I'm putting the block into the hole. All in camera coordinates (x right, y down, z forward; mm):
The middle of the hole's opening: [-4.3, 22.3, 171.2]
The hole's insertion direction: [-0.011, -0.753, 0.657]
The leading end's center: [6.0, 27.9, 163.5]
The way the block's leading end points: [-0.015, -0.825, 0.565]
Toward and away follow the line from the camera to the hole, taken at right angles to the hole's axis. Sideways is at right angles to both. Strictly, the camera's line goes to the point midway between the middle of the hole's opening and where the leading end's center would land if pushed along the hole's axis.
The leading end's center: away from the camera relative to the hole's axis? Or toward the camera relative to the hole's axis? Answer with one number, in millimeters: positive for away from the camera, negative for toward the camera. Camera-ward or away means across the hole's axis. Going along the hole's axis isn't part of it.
-2
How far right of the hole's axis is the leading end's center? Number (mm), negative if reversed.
10
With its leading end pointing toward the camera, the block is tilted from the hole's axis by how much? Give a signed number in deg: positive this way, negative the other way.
7
